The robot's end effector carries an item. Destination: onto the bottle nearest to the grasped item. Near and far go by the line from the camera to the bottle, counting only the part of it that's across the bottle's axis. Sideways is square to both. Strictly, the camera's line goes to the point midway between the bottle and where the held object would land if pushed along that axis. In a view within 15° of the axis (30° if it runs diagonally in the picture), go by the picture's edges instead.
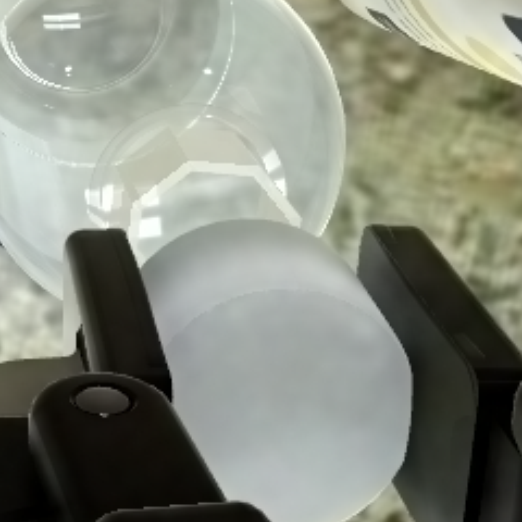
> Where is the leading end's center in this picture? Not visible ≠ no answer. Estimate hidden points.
(240, 339)

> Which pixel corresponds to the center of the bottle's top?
(212, 244)

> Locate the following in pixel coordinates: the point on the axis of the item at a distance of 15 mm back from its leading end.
(270, 403)

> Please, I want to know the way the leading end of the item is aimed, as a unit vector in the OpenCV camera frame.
[-0.01, -0.26, 0.97]

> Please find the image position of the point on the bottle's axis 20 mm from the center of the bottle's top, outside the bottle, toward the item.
(243, 305)

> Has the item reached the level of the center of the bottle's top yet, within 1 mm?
No

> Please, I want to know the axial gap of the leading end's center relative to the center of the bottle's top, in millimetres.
28 mm

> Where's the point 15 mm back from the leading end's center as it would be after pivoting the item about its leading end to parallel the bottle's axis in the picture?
(270, 400)

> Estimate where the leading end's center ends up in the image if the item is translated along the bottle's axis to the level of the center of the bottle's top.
(197, 250)
